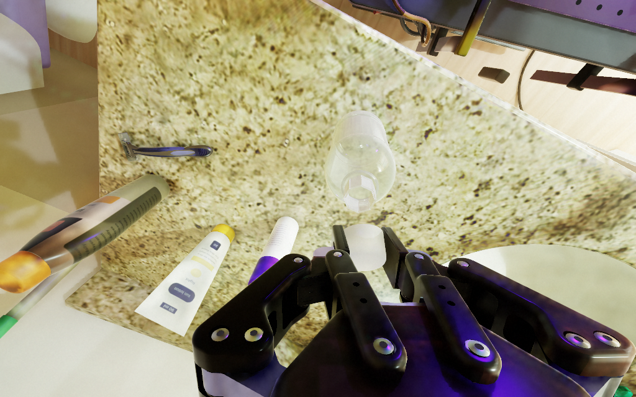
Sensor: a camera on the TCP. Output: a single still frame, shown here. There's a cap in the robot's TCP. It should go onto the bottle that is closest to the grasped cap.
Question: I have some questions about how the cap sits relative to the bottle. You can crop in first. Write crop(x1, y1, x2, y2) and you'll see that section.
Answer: crop(300, 140, 430, 270)
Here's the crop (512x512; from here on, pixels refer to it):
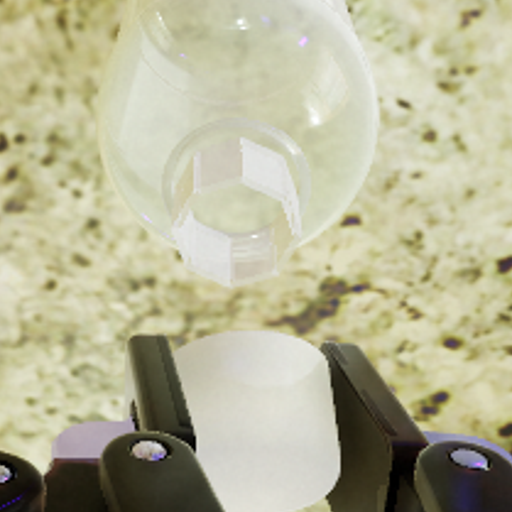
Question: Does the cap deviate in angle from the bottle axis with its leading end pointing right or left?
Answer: left
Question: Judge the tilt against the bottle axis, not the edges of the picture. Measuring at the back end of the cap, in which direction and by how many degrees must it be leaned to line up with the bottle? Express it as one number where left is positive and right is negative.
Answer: +3°
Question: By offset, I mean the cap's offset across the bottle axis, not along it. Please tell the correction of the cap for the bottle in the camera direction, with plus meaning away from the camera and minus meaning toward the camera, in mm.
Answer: -15 mm
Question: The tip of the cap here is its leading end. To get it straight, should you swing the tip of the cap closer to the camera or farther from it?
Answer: farther
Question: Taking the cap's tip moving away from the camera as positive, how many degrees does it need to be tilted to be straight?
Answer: 22°
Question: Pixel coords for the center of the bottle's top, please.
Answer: (236, 234)
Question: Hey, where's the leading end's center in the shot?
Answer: (242, 376)
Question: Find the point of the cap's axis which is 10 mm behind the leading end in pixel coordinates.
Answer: (247, 430)
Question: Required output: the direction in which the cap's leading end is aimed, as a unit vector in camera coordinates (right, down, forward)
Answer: [0.03, -0.78, 0.62]
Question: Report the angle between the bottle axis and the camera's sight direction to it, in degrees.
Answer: 30 degrees
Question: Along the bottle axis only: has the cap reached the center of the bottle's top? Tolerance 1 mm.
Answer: no
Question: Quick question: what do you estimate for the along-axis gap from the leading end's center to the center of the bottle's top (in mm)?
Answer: 21 mm
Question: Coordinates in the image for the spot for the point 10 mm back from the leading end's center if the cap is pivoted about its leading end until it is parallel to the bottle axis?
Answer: (244, 415)
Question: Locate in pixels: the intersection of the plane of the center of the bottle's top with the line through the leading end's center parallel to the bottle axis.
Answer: (240, 303)
